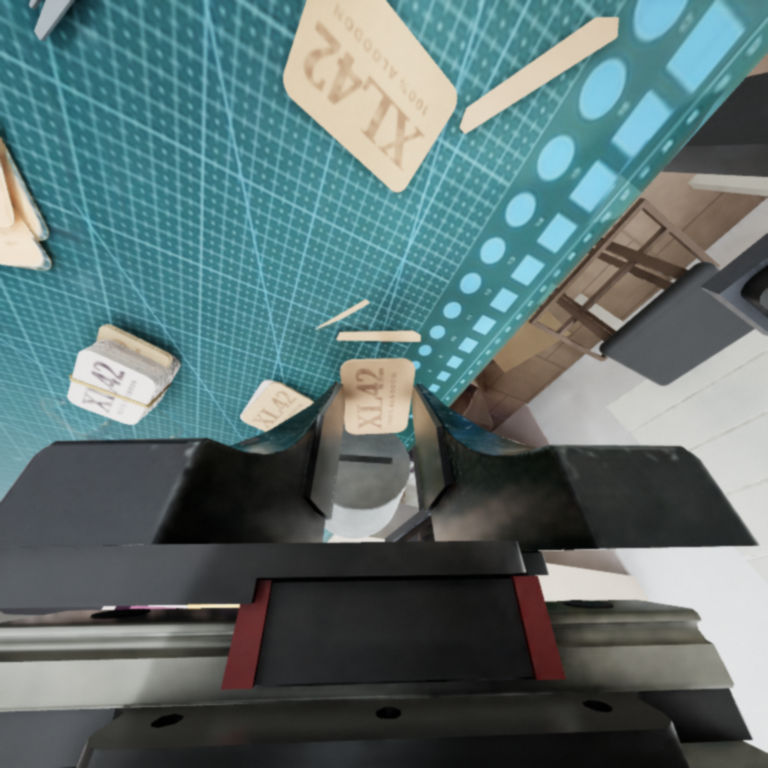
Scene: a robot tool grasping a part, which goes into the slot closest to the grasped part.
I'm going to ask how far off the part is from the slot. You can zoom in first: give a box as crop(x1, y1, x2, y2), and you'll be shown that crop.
crop(300, 340, 440, 480)
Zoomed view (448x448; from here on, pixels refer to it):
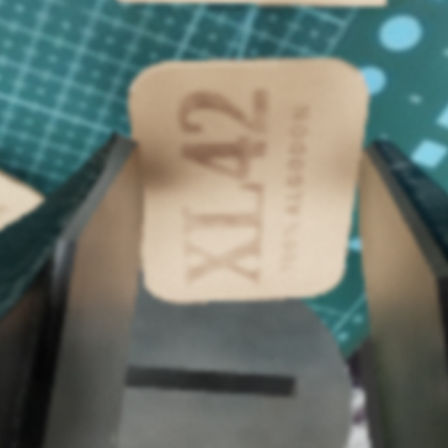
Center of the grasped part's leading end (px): [243, 296]
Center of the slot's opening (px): [195, 380]
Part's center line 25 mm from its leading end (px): [246, 211]
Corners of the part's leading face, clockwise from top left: [161, 296], [323, 289], [325, 296], [161, 303]
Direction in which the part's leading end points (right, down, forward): [-0.04, 0.76, 0.65]
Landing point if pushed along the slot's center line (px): [233, 343]
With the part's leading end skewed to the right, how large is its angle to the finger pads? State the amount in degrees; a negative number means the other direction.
-0.6
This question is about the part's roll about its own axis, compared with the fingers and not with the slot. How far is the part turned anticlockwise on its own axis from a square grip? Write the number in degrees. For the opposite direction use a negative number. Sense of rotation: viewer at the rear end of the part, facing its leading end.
+3.7
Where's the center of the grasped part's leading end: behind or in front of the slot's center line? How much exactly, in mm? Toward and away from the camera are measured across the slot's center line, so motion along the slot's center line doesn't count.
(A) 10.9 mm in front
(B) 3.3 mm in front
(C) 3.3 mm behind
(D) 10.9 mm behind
D
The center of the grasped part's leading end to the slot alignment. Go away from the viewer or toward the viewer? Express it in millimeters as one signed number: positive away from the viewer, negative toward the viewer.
-10.9
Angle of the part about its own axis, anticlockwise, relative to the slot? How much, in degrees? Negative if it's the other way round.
+3.3
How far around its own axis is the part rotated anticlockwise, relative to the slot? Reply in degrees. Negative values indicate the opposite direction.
+3.3
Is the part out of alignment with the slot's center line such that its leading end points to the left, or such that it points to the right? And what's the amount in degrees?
6.6 degrees right
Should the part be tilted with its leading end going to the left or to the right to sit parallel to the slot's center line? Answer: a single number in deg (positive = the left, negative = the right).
+6.6
